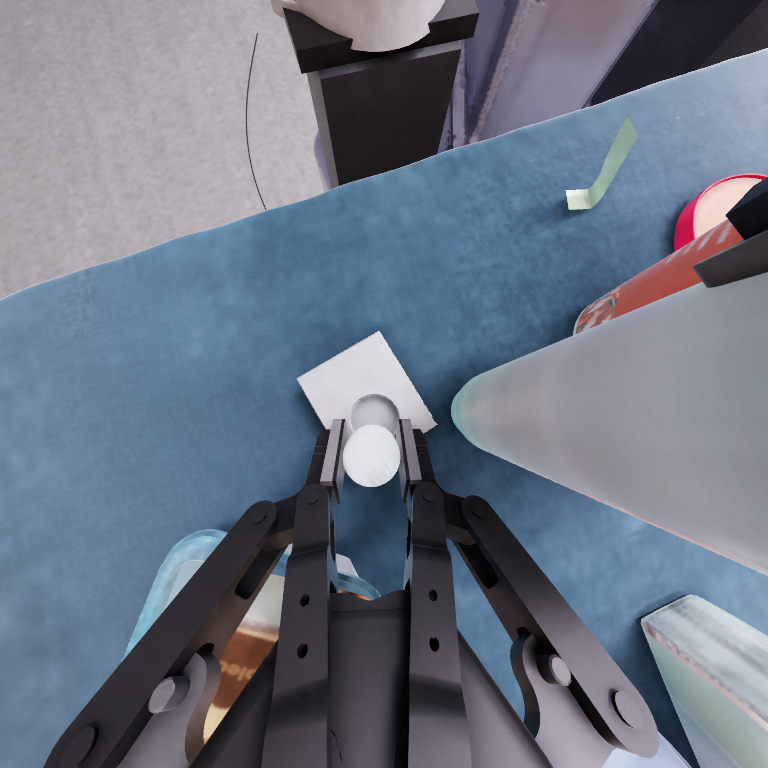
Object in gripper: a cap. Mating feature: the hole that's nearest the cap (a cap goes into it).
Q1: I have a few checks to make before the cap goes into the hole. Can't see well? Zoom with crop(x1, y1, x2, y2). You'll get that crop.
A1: crop(280, 380, 470, 570)
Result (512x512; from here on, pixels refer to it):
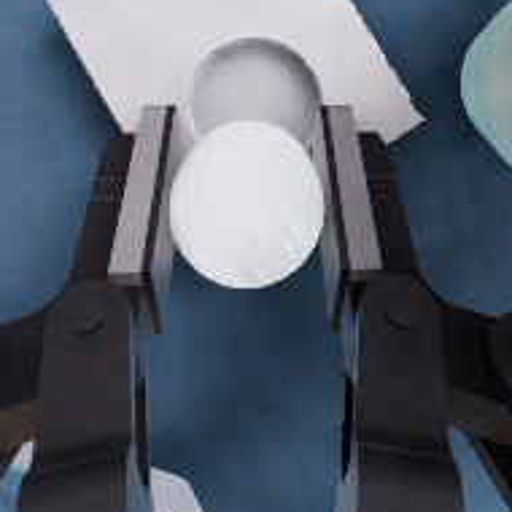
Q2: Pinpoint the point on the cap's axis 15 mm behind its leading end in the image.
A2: (246,206)
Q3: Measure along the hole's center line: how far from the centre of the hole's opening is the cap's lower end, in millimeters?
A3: Unclear from nearly end-on: probably 4 to 20 mm. A look from the side would help.
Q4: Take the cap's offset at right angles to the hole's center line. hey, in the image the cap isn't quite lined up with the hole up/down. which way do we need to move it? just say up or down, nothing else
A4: up
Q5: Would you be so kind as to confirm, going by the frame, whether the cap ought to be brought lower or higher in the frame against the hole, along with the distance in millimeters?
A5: Higher, 17.7 mm
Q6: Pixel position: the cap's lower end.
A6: (247,191)
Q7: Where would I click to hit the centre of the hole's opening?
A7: (254,105)
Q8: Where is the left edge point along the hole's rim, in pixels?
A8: (185,106)
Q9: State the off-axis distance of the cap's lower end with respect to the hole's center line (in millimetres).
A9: 17.7 mm
